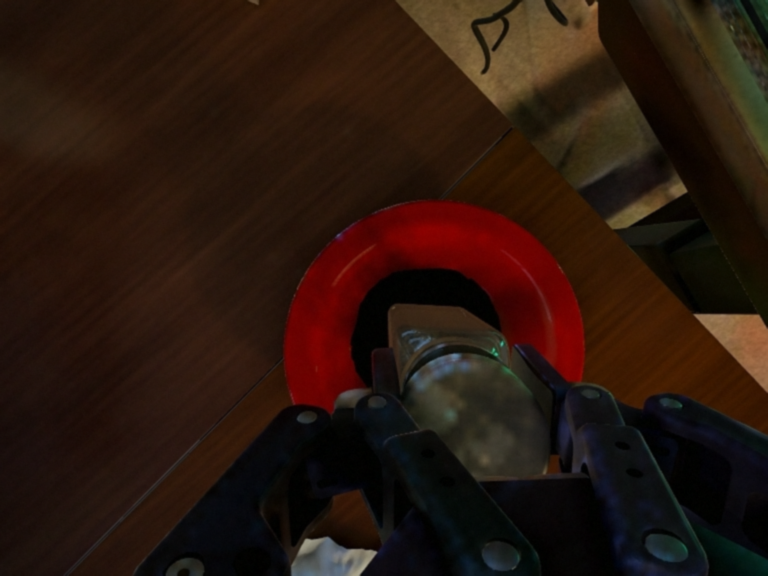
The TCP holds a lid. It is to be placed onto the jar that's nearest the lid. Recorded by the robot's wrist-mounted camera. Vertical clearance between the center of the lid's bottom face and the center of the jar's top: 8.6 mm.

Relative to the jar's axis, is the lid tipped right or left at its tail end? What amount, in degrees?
0 degrees
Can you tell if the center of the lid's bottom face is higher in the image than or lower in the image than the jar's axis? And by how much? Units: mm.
3.5 mm lower
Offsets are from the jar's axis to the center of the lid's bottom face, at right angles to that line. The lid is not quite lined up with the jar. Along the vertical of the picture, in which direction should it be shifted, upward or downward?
Upward
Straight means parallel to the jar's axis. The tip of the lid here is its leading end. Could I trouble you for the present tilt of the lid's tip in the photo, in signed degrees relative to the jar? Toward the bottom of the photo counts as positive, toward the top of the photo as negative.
+4°
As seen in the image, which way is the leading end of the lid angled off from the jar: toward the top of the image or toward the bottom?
bottom
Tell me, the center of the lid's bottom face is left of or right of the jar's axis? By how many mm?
0.3 mm left
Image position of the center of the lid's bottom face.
(468, 428)
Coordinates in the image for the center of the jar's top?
(463, 409)
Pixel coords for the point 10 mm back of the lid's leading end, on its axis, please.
(476, 438)
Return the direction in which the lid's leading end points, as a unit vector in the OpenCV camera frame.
[-0.03, 0.03, 1.00]
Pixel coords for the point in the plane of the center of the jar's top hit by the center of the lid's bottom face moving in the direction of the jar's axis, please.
(462, 419)
